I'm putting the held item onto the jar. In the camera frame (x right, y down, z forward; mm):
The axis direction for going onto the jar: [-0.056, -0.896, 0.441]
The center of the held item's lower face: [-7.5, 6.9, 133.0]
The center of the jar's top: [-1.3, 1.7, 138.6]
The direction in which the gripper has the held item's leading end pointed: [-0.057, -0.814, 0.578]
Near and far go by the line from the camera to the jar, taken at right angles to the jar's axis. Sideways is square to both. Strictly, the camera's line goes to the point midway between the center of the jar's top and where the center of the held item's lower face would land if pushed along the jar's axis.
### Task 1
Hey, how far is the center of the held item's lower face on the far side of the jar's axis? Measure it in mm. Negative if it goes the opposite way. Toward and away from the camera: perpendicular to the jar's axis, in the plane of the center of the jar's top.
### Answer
-2.7
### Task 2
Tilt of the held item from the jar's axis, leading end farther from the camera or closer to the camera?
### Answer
farther
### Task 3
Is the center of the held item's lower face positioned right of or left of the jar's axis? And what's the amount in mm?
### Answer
6.6 mm left
